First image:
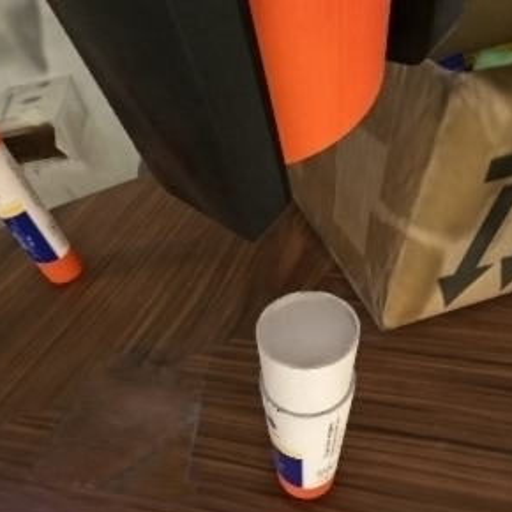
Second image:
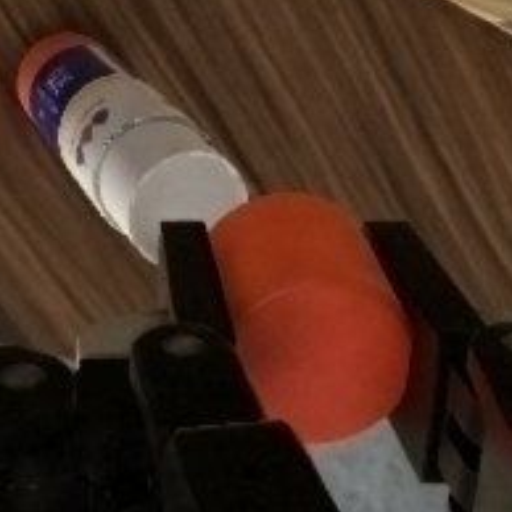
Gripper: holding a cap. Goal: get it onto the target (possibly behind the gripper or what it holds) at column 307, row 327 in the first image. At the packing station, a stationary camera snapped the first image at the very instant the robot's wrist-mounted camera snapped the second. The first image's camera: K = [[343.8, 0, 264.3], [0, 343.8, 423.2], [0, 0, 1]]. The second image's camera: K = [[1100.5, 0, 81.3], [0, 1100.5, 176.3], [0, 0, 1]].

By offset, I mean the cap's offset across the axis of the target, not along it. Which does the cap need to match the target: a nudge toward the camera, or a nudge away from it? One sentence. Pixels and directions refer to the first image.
It needs a nudge toward the camera.
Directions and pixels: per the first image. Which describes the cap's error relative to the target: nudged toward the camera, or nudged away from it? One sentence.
It's nudged away from the camera.
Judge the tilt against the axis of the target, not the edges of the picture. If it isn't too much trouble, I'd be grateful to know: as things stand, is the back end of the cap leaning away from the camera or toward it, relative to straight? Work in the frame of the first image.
Toward
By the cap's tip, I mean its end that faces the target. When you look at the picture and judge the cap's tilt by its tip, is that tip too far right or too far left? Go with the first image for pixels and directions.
The tip is too far right.
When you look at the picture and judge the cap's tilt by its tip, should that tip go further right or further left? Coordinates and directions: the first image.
The tip should go further left.
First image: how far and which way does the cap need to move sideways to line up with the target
4 mm right
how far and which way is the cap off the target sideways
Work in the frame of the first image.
4 mm left
